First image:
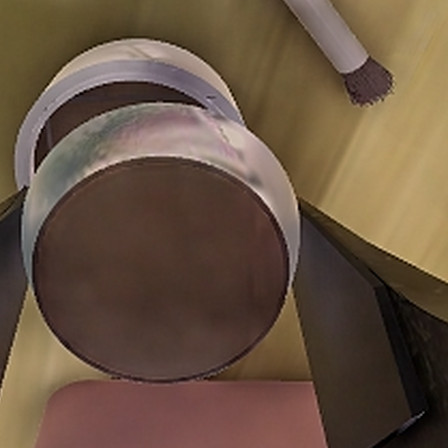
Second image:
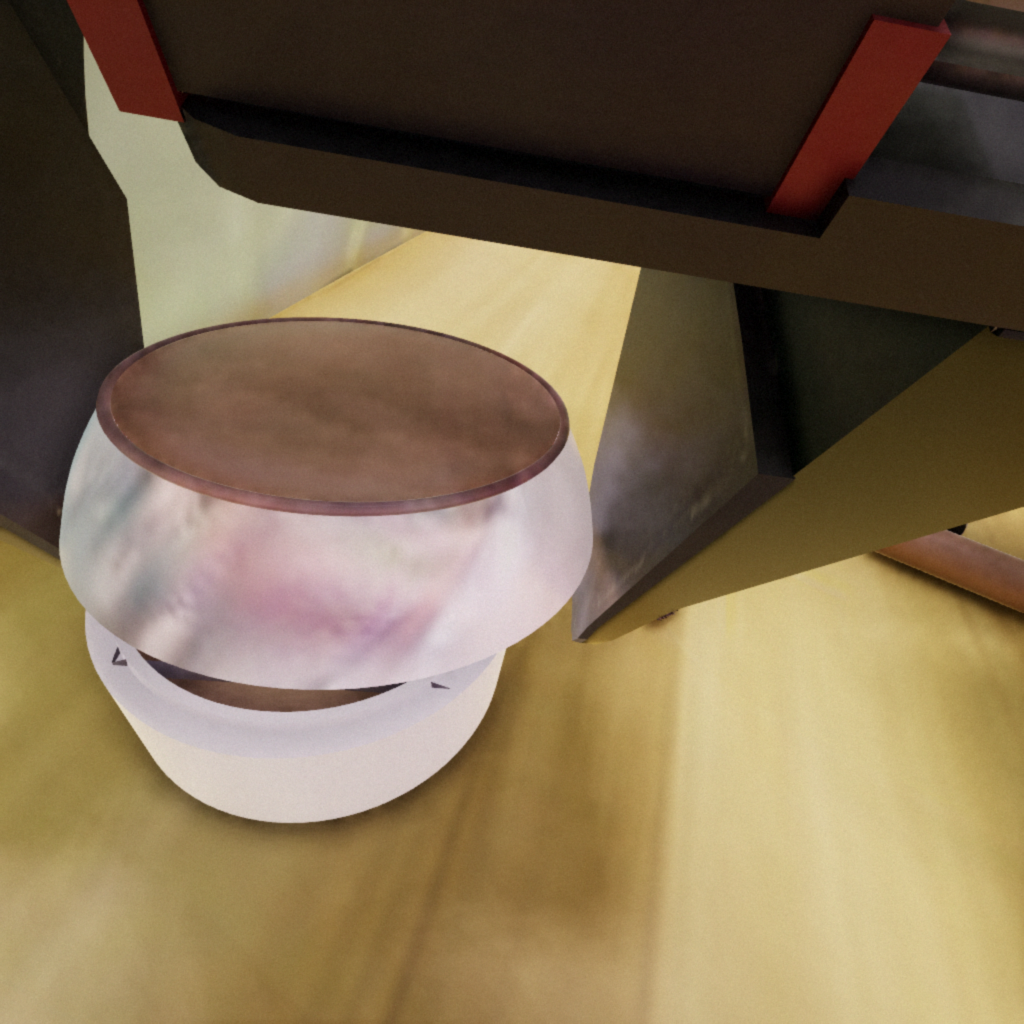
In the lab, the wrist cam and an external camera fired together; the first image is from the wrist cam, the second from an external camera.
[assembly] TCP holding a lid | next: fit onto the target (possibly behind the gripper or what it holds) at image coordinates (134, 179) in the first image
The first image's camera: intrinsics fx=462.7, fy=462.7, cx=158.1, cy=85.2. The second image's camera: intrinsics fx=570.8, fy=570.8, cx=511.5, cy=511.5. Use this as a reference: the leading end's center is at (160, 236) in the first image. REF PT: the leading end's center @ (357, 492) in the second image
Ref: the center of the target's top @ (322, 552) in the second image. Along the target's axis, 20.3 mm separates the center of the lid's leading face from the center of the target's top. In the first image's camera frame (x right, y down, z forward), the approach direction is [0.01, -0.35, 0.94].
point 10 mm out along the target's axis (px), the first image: (131, 197)
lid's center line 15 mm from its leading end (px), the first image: (160, 270)
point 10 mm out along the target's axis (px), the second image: (318, 512)
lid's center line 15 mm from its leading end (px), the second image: (357, 404)
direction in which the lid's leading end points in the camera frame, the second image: [-0.15, 0.82, 0.55]
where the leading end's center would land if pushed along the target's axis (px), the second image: (361, 578)
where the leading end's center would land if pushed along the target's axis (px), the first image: (160, 193)
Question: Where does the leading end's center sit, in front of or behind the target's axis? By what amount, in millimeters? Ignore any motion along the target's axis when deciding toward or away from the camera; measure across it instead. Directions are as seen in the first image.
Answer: behind, 4.8 mm
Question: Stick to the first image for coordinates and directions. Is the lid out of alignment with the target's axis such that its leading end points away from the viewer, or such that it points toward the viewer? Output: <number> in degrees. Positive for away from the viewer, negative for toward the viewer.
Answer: 7
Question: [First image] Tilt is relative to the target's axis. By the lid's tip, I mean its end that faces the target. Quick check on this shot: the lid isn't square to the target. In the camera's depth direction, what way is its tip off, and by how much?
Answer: Away from the camera, 7°
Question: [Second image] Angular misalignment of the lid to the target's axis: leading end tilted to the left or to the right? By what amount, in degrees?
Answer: left, 3 deg
